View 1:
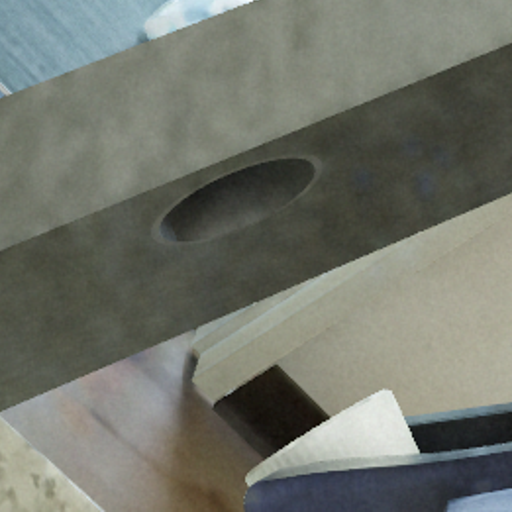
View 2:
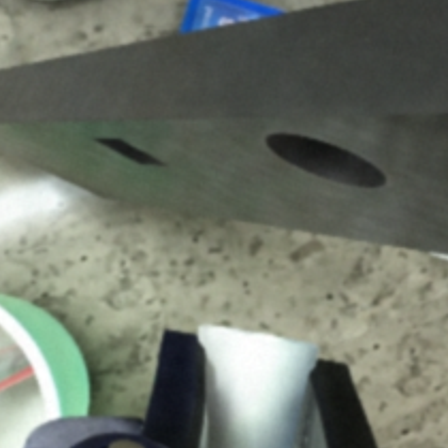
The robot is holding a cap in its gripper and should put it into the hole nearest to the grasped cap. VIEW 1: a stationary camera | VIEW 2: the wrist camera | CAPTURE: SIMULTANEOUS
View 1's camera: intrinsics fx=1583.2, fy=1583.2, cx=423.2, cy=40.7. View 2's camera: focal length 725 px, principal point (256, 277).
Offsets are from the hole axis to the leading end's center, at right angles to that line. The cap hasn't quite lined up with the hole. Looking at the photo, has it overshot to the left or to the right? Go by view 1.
It has overshot to the left.
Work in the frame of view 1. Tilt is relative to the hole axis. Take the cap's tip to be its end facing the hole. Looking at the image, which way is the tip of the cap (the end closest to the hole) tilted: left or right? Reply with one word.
left
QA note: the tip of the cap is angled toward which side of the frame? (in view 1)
Left
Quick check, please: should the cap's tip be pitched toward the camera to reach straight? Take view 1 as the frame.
No
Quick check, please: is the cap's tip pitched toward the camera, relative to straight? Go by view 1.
Yes
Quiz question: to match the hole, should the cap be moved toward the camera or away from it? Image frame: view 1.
Toward it
